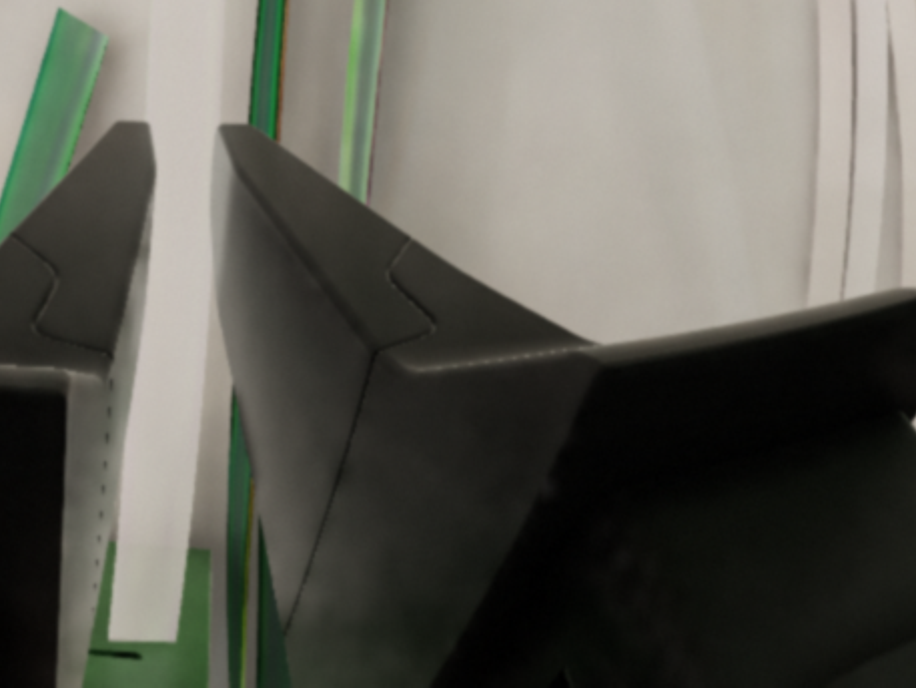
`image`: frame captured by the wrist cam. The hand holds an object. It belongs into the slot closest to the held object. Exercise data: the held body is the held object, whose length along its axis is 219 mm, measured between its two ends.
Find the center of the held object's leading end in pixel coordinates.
(141, 641)

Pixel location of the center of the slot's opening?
(102, 652)

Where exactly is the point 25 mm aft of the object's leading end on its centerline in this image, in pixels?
(162, 485)

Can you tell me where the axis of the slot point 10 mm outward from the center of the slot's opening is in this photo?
(108, 592)

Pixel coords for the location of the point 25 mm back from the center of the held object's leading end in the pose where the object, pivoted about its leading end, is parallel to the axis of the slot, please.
(159, 482)

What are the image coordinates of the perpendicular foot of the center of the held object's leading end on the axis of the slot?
(103, 647)

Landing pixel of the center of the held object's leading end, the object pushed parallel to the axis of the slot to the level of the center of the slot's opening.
(141, 645)

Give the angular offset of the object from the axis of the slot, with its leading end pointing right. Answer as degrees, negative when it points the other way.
-0.8

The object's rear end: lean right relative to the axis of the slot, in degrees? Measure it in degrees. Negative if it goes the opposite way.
0.8

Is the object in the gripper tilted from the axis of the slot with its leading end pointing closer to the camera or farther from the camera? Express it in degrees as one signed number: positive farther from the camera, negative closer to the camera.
1.7

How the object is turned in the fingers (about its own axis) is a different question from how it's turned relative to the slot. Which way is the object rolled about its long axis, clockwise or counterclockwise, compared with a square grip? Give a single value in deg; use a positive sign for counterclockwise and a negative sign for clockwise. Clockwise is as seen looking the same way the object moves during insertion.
-0.7

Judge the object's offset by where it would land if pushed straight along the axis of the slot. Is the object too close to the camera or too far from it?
Too far
